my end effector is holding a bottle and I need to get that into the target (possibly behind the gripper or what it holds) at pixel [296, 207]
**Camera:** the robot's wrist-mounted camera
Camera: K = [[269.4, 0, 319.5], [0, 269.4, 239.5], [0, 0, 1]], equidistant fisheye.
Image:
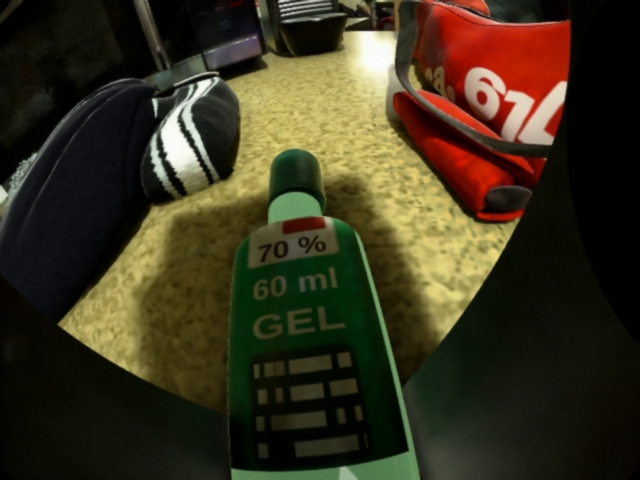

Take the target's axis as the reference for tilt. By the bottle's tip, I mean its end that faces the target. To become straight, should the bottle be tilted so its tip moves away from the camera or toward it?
It should be tilted so its tip moves toward the camera.
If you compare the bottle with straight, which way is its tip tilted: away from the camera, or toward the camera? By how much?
Away from the camera, 3 degrees
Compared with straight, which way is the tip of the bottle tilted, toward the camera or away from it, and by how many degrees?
Away from the camera, 3°
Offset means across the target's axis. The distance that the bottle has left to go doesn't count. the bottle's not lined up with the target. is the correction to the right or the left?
to the right
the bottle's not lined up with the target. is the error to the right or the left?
to the left
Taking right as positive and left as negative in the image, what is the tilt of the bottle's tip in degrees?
-2°
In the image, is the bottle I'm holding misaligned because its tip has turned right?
No
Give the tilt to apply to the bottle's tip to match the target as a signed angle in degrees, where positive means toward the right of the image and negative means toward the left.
+2°
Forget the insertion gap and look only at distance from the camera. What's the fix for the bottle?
Move it away from the camera.
